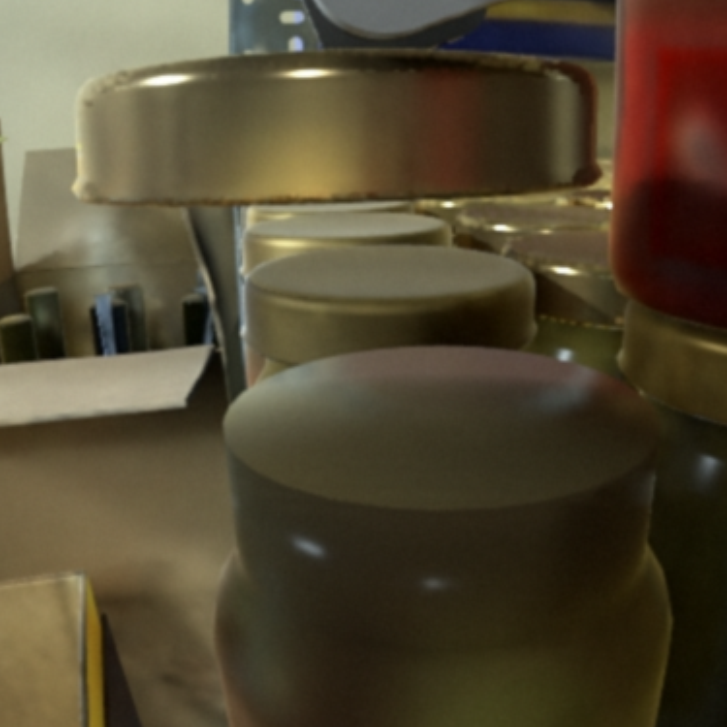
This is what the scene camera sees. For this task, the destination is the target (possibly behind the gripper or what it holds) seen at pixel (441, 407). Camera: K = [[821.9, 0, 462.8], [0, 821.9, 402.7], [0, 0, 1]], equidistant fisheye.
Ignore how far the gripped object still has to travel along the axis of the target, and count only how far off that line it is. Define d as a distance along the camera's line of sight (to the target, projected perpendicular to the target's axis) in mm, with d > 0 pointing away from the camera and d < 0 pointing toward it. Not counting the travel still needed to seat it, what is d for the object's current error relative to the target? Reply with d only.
5
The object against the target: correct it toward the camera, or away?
toward the camera
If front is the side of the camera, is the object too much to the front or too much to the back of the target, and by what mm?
Too much to the back, 5 mm.
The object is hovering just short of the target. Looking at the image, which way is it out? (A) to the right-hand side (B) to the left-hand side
B
